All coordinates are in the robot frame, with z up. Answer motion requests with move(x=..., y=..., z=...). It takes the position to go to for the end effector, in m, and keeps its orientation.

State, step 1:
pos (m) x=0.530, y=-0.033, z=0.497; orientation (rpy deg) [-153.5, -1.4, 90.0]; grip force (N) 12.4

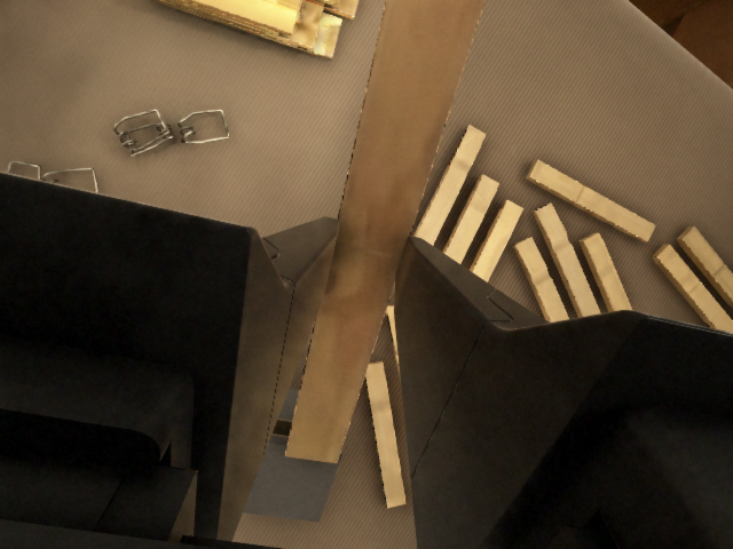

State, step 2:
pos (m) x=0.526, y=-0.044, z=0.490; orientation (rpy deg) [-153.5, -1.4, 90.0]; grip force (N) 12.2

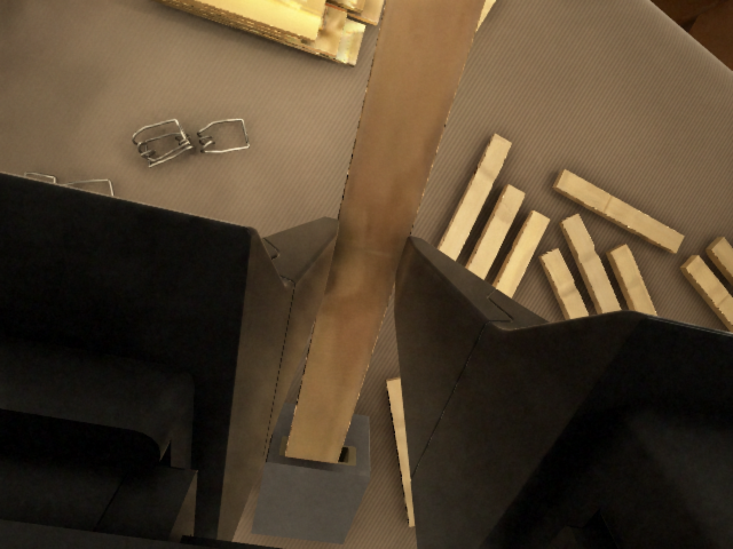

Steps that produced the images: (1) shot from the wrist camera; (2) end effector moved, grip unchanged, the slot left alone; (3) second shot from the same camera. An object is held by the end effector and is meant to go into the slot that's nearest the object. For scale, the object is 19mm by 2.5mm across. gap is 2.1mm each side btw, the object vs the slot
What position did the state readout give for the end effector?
x=0.526, y=-0.044, z=0.490
